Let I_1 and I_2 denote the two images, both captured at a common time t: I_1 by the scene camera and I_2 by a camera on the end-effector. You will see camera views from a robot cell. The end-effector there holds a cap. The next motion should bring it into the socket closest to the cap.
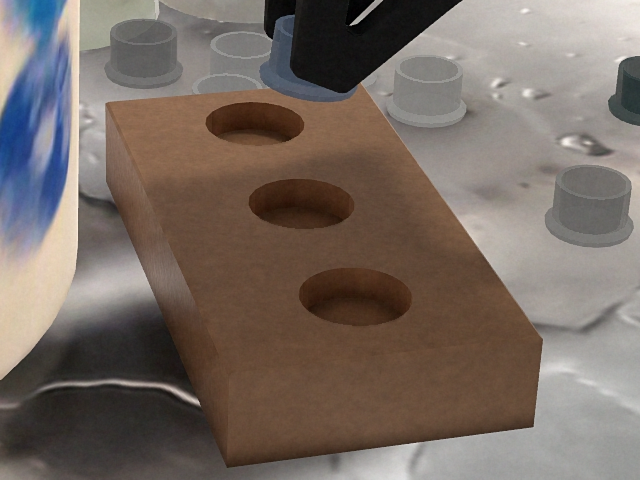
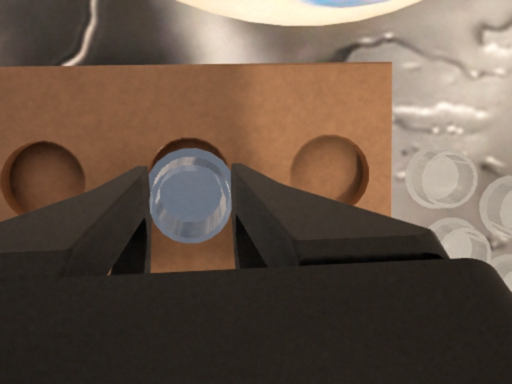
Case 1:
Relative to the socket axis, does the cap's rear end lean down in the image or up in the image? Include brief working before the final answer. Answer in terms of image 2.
Leading end at (190, 191)
10 mm back along its center line: (190, 201)
If it were straight, that would be at (189, 195)
The difference has a component of 5.9 px down in the image
At about 4.15 px/mm, that's 5.9 / 4.15 = 1.4 mm
Its rear end leans asin(1.4 / 10) = 8° that way, so its leading end points up in the image
Answer: down

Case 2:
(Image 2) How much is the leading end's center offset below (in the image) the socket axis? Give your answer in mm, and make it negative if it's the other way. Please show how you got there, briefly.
Leading end at (190, 191), socket at (188, 178)
Gap along the axis ≈ 30.3 mm
Pushed straight in, it lands at (194, 180)
Its miss has a component of 2.3 px down in the image
Scale that way ≈ 3.25 px/mm
Offset = 2.3 / 3.25 = 0.7 mm
Answer: 0.7

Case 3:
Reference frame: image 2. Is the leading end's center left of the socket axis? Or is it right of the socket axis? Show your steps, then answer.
Leading end at (190, 191), socket at (188, 178)
Gap along the axis ≈ 30.3 mm
Pushed straight in, it lands at (194, 180)
Its miss has a component of 5.2 px right
Scale that way ≈ 3.28 px/mm
Offset = 5.2 / 3.28 = 1.6 mm
Answer: right
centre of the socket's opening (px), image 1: (301, 203)
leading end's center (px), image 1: (307, 83)
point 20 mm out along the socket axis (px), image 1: (304, 126)
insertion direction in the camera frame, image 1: [-0.04, 0.87, 0.49]
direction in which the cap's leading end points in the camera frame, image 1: [-0.17, 0.89, 0.42]
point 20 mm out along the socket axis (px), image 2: (186, 184)
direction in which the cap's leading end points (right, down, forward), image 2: [-0.10, -0.25, 0.96]
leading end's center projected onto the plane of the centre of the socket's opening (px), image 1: (302, 199)
